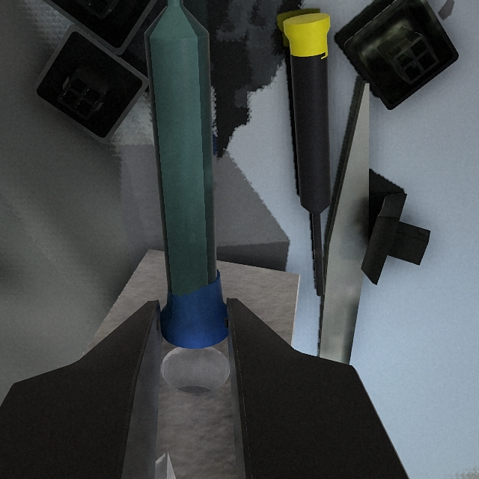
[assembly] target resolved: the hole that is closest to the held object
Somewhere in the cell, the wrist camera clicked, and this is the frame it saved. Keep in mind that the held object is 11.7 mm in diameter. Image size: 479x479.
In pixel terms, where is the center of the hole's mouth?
(195, 367)

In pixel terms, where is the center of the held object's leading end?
(196, 329)

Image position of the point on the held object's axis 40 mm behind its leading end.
(182, 86)

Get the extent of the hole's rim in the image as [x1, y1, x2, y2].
[160, 343, 230, 394]

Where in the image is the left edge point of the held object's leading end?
(161, 330)

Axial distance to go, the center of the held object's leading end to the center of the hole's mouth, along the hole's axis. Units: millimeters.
10 mm

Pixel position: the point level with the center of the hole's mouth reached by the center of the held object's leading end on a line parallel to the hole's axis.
(193, 374)

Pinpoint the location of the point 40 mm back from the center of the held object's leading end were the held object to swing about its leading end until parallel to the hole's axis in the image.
(211, 88)

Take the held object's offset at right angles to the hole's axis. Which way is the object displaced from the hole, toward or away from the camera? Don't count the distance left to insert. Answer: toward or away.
toward

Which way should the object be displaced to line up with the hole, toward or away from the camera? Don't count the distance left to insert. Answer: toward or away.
away

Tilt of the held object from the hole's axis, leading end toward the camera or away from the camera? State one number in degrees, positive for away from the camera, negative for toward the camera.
-1

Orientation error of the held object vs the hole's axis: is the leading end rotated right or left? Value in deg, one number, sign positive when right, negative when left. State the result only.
+5

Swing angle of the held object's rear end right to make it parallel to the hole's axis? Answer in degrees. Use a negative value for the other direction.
+5
